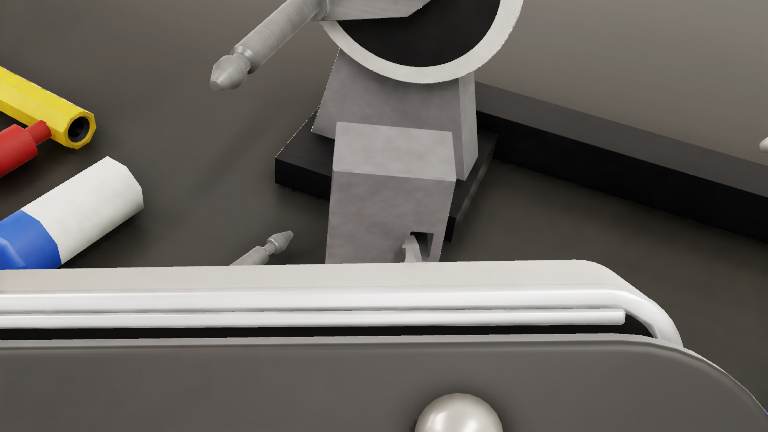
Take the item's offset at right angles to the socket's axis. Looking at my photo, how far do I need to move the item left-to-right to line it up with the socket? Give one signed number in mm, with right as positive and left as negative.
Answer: +2.1 mm
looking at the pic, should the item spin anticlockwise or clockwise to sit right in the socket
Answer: clockwise
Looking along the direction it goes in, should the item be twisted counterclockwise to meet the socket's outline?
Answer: No.
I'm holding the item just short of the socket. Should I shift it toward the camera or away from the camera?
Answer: I should shift it away from the camera.
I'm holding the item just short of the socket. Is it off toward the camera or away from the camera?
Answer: It's off toward the camera.
